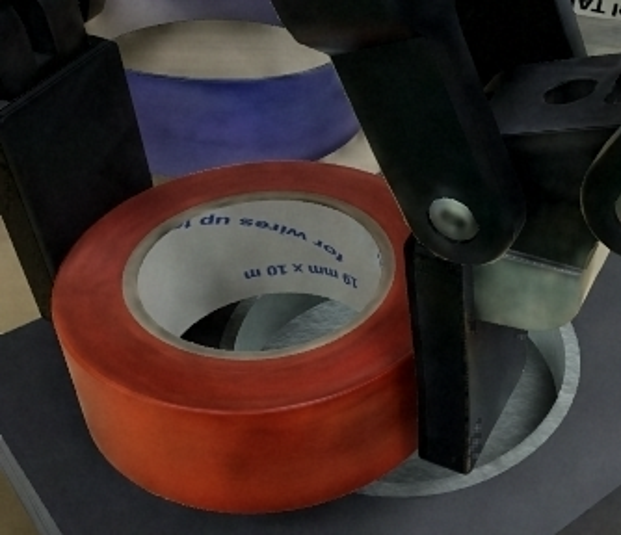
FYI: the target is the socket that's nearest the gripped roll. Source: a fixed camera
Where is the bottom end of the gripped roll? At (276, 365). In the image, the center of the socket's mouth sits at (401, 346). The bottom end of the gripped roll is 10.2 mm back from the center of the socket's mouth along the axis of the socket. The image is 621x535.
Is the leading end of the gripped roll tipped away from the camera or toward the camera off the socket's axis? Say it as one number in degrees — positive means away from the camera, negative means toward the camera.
-2.6
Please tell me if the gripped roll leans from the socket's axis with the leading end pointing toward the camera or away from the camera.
Toward
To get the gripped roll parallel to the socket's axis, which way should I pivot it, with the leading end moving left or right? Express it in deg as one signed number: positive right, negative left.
-1.1
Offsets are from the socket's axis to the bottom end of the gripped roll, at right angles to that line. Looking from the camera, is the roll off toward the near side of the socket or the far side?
Near side
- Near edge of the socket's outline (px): (416, 482)
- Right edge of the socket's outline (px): (562, 337)
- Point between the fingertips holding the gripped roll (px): (277, 361)
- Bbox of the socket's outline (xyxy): [233, 242, 565, 482]
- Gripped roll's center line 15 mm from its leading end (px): (265, 287)
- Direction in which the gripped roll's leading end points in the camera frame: [-0.03, 0.78, 0.63]
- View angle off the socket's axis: 43.7°
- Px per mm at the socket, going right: 6.1
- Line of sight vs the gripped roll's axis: 45.8°
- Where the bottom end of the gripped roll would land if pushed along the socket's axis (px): (281, 410)
